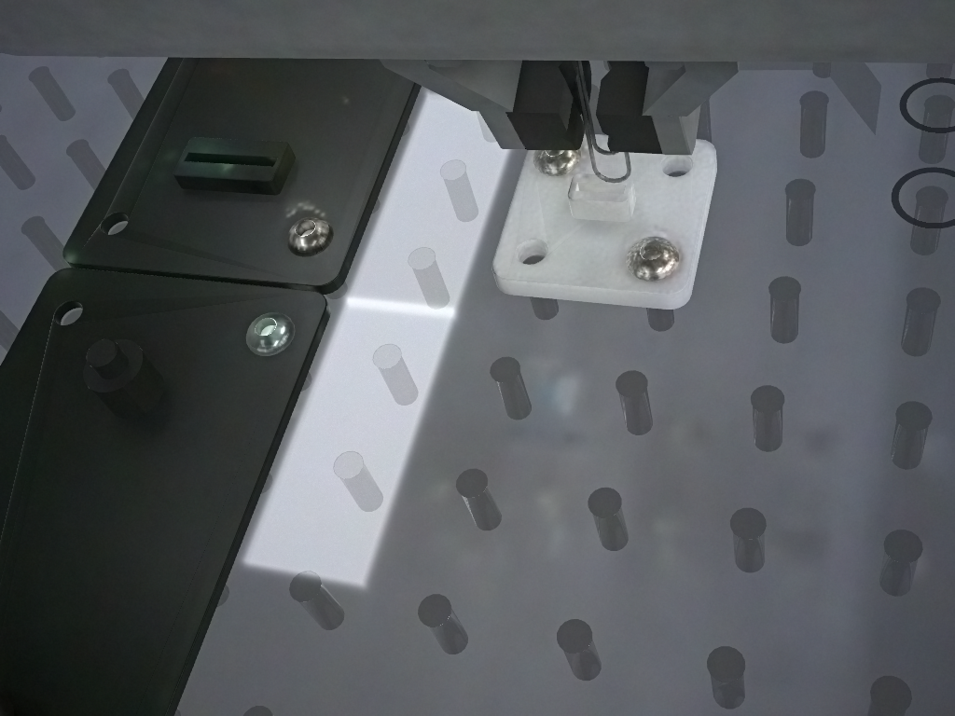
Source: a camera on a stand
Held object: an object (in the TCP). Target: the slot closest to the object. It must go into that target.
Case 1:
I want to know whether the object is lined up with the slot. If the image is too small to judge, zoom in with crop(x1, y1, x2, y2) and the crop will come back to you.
crop(540, 50, 720, 230)
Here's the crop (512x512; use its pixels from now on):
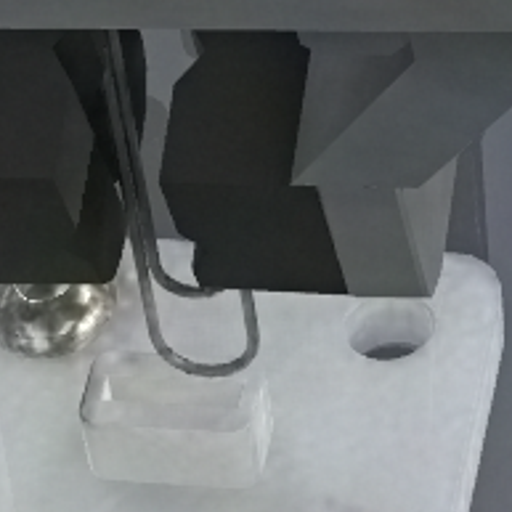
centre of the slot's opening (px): x=171, y=389
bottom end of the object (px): x=210, y=375
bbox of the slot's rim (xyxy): [100, 373, 242, 406]
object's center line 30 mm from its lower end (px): x=151, y=40
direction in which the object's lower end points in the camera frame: [0.22, 0.57, 0.79]
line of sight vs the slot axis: 42°
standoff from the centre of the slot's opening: 3 mm
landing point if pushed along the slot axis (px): x=215, y=400
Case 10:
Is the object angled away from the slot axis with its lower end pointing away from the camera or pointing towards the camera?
towards
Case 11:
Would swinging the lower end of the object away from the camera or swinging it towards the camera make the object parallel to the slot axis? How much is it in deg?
away, 2°
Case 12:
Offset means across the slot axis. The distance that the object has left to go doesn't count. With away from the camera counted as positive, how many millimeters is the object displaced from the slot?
-2 mm
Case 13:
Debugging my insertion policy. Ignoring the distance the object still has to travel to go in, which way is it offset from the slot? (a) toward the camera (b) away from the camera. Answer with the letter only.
a
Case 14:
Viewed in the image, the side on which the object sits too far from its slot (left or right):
Right
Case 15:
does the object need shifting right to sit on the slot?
no
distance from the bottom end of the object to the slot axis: 3 mm
